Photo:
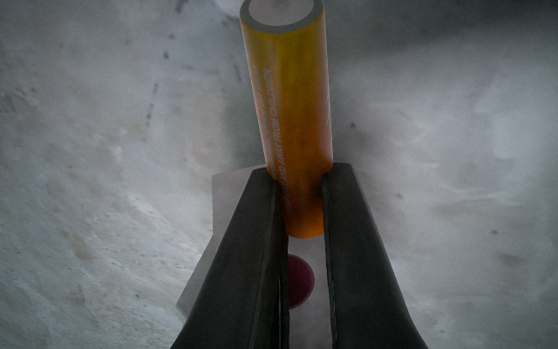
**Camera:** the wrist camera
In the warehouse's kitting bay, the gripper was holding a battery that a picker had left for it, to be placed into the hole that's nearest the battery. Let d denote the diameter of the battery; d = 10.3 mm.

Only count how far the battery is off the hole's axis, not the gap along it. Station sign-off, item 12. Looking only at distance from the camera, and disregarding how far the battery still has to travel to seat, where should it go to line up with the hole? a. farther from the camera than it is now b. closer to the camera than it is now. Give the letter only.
b

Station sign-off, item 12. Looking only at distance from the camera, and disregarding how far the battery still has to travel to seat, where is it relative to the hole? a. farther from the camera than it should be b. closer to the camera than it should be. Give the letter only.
a

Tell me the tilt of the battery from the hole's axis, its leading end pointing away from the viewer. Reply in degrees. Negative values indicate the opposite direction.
5

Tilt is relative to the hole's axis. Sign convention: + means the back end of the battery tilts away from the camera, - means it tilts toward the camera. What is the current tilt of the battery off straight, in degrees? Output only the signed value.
-5
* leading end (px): [306, 219]
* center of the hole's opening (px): [280, 281]
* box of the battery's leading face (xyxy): [277, 196, 335, 244]
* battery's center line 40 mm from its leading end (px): [284, 33]
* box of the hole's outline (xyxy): [248, 255, 311, 309]
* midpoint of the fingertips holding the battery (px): [304, 200]
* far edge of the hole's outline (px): [276, 255]
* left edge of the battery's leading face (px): [277, 224]
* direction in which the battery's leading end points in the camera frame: [0.10, 0.63, 0.77]
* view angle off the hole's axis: 35 deg
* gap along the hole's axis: 12.0 mm
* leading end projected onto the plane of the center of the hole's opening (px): [311, 261]
